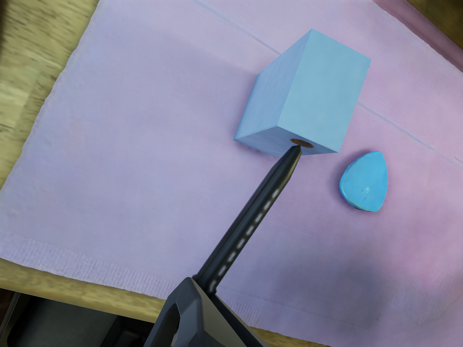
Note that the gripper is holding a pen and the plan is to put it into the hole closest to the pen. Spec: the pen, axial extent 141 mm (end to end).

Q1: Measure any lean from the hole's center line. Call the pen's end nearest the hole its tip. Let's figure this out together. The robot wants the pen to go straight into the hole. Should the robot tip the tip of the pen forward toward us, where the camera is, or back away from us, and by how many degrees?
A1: Forward toward us, 6 degrees.
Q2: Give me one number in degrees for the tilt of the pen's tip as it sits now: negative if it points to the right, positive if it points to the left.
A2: -14°
